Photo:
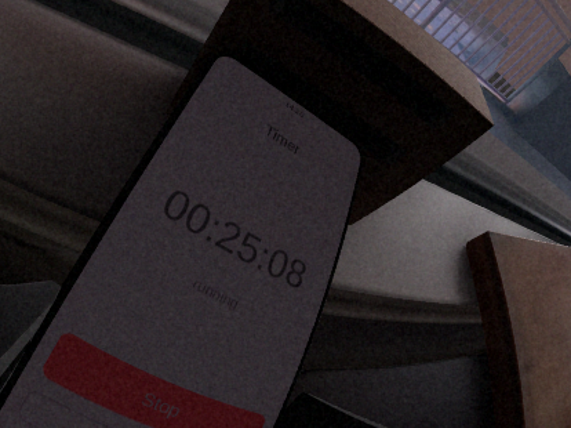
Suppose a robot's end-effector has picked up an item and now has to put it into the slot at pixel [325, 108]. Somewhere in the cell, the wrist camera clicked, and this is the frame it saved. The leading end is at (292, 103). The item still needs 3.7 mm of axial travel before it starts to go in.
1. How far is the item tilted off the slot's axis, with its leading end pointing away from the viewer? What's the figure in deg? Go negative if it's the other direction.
-10
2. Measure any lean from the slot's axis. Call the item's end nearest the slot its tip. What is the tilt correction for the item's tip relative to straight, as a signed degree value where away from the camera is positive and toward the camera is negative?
+10°
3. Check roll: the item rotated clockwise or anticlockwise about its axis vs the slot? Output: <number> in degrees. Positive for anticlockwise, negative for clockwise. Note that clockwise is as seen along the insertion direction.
-3
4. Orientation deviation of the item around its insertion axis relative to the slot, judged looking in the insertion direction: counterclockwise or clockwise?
clockwise
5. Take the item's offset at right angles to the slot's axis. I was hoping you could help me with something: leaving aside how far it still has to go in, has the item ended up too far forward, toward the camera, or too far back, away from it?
forward
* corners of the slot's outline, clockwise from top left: (254, 47), (401, 147), (384, 161), (240, 66)
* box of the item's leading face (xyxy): [222, 52, 355, 148]
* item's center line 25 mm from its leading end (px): (272, 153)
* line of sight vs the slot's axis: 38°
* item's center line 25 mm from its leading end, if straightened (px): (279, 147)
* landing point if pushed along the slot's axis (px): (293, 97)
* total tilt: 11°
